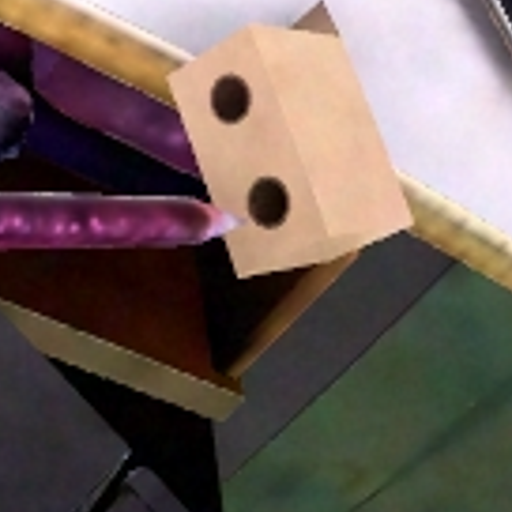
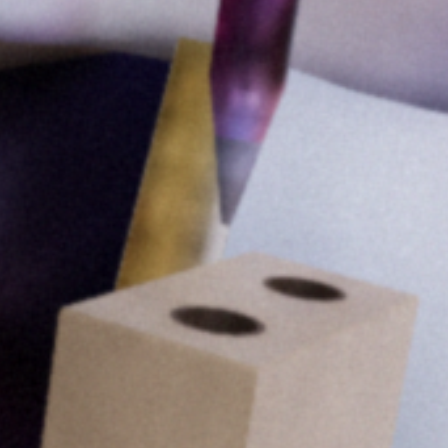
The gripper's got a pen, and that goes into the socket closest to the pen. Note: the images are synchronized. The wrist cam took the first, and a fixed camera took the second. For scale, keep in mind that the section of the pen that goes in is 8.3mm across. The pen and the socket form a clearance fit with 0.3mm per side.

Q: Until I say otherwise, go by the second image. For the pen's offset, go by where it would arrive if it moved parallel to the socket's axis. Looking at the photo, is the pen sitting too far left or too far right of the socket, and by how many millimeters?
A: Too far left, 0.8 mm

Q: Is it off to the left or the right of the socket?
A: left

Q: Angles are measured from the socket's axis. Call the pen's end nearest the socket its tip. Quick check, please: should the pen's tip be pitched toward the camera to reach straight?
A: No

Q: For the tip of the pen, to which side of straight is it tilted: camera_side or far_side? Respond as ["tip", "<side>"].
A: ["tip", "camera_side"]

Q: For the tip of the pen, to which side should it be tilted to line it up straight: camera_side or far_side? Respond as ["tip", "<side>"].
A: ["tip", "far_side"]

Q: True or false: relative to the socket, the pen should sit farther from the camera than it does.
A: True
